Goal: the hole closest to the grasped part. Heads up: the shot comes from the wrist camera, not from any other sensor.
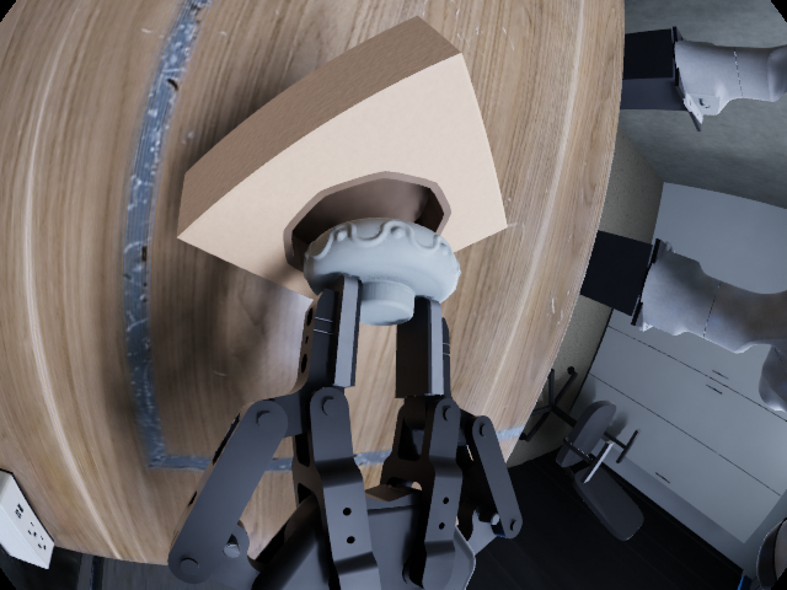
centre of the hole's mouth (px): (369, 236)
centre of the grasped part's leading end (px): (382, 255)
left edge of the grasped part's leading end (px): (317, 259)
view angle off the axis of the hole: 56 degrees
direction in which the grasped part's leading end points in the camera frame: [0.02, -0.91, 0.40]
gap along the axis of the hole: 10 mm
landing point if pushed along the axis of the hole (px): (375, 236)
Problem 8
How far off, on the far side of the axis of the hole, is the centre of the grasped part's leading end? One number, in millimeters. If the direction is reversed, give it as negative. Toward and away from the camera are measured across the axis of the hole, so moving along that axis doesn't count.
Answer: 1
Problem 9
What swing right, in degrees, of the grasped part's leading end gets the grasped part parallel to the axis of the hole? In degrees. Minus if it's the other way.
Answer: -18
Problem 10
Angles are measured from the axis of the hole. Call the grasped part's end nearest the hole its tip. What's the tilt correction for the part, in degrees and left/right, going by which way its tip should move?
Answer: 18° left
